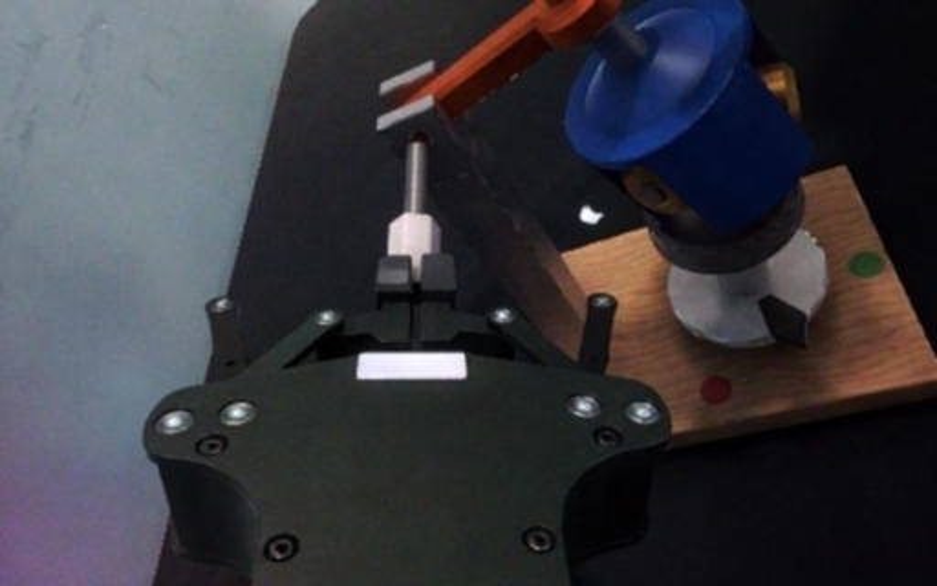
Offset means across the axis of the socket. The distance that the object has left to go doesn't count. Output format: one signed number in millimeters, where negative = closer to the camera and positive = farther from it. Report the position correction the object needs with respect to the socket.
5.3
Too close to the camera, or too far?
Too close.
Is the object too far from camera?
No
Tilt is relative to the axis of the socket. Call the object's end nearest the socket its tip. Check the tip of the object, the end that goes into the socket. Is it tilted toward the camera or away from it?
Toward the camera
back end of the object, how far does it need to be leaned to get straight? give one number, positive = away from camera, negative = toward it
-7°
